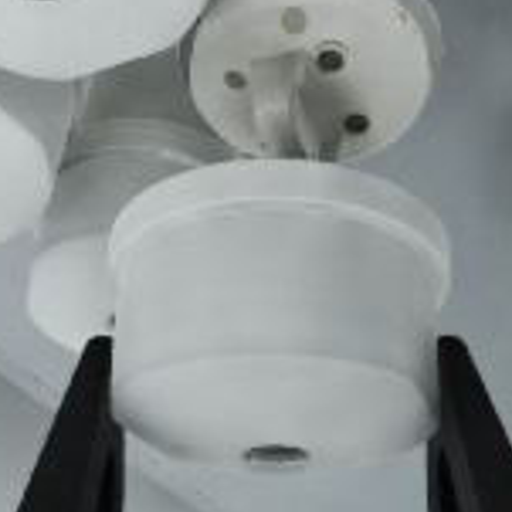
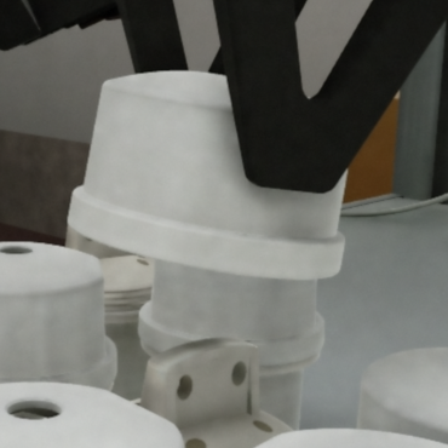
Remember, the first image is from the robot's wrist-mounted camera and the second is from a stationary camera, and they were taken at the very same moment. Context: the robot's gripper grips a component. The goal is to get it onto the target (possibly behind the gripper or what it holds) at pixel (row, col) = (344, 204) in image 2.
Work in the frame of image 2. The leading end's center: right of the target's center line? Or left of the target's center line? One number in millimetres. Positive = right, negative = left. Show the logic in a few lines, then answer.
Leading end at (201, 244), target at (204, 344)
Gap along the axis ≈ 20.3 mm
Pushed straight on, it lands at (197, 348)
Its miss has a component of 7.1 px left
Scale that way ≈ 5.28 px/mm
Offset = 7.1 / 5.28 = 1.3 mm
Answer: -1.3

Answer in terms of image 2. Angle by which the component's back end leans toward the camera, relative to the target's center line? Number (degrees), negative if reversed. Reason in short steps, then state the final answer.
If it were straight, the component would be seen about 77° from end-on
It's seen about 81° from end-on
Its back end leans 81 - 77 = 4° away from the camera, so its leading end points toward the camera
Answer: -4

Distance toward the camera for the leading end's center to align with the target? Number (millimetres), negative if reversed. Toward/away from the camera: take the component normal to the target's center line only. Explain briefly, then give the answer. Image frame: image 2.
Image 2: leading end at (201, 244), target at (204, 344)
Image 1: leading end at (279, 255), target at (295, 168)
Let g be the gap along the axis, d the offset away from image 2's camera, and s the offset to the right in image 2
s ≈ -1.4 mm
In image 2 it looks 18.4 mm out along the axis: 0.95 g + 0.31 d = 18.4
In image 1 it looks -2.0 mm across the axis (right is positive): 0.93 d - 0.37 s = -2.0
Solving: g = 20.3 mm, d = -2.7 mm
Answer: -2.7

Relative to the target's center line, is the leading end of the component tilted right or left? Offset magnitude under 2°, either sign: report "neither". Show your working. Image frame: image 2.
Leading end at (201, 244)
20 mm back along its center line: (220, 138)
If it were straight, that would be at (205, 137)
The difference has a component of 15.3 px right
At about 5.54 px/mm, that's 15.3 / 5.54 = 2.8 mm
Its back end leans asin(2.8 / 20) = 8° that way, so its leading end points left
Answer: Left
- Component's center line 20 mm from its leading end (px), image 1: (276, 379)
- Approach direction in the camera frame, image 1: [-0.01, -0.81, 0.58]
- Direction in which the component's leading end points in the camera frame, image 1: [-0.01, -0.89, 0.45]
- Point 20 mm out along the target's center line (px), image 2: (209, 242)
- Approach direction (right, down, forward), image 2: [-0.01, 0.98, 0.22]
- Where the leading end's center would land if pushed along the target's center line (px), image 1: (282, 158)

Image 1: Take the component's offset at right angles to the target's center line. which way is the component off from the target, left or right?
left

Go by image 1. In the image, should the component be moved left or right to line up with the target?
Right
